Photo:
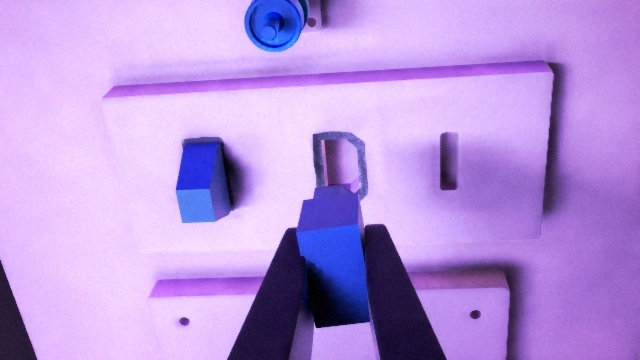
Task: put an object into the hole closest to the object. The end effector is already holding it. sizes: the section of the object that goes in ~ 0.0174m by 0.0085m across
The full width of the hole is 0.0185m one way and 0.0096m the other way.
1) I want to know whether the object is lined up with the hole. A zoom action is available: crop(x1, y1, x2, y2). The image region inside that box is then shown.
crop(190, 0, 500, 310)
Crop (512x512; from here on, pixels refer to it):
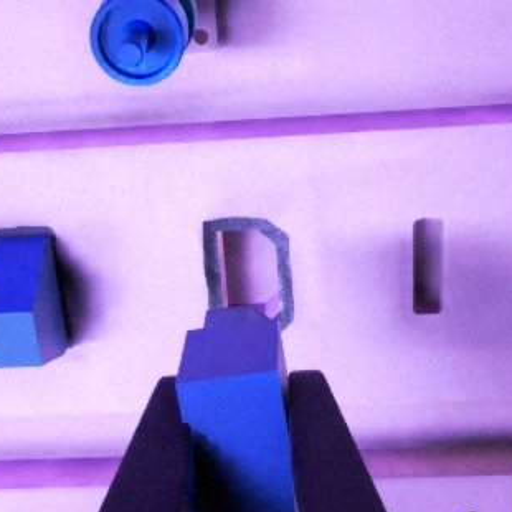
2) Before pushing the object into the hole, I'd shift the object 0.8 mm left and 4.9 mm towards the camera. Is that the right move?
No. That move goes the wrong way. Swing the object's tail end 7 deg away from the camera, pivoting on its leading end. Twist it 5 deg clockwise, as seen from its tail end. Shift the object 0.8 mm left and 4.9 mm away from the camera. Then slide it straight in.
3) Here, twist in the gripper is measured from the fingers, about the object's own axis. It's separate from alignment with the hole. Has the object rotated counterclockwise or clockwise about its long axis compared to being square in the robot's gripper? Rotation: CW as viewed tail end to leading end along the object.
counterclockwise
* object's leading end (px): (248, 365)
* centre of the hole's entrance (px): (249, 281)
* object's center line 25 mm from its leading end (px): (241, 457)
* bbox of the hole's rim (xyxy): [216, 229, 280, 330]
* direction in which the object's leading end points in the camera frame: [0.06, -0.36, 0.93]
